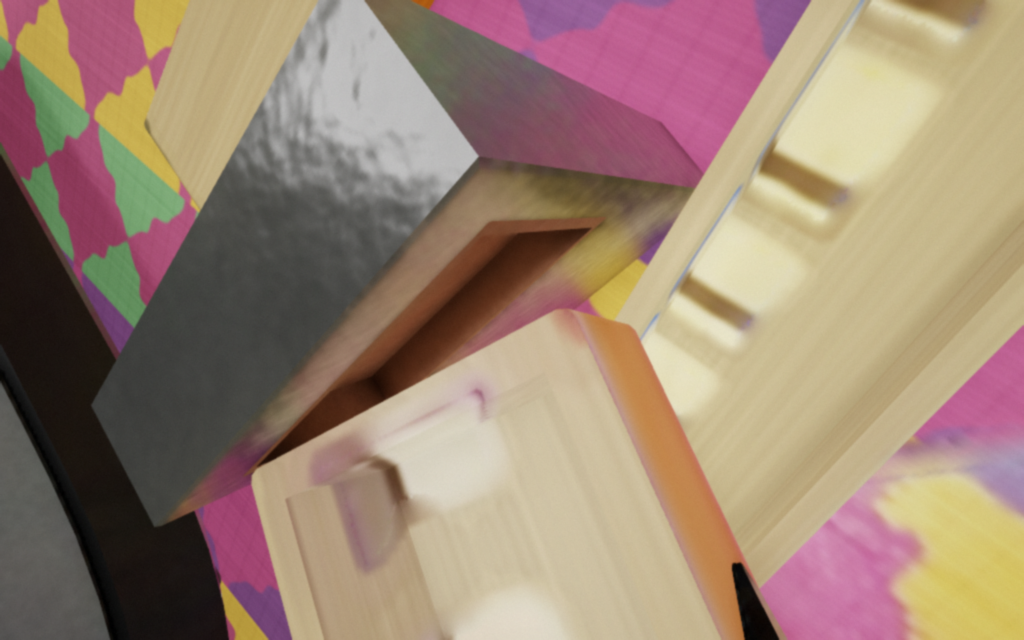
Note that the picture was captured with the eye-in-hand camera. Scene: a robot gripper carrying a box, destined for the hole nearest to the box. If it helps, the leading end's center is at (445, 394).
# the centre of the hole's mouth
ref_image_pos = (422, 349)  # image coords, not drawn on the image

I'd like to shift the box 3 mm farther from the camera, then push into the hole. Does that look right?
Not yet. Swing the box's back end 12.6 degrees right and 2.8 degrees farther from the camera, pivoting on its leading end. Roll it 11.3 degrees counterclockwise, as seen from its back end. Then make that move, and slide it straight in.

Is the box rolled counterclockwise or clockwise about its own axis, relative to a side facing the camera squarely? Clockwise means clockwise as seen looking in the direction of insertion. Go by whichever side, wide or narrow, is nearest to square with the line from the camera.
Counterclockwise

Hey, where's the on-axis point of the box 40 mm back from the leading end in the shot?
(518, 590)

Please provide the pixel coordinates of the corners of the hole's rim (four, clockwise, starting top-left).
(482, 235), (592, 227), (391, 407), (255, 467)

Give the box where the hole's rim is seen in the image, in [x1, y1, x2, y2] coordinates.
[255, 227, 592, 467]

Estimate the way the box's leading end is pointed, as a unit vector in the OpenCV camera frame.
[-0.37, -0.89, 0.25]

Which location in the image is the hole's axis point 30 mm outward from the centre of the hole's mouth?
(500, 467)

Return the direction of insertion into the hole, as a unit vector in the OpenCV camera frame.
[-0.57, -0.81, 0.17]

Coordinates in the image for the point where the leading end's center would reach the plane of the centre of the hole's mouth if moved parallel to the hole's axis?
(416, 348)

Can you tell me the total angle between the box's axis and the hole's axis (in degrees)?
12.9 degrees
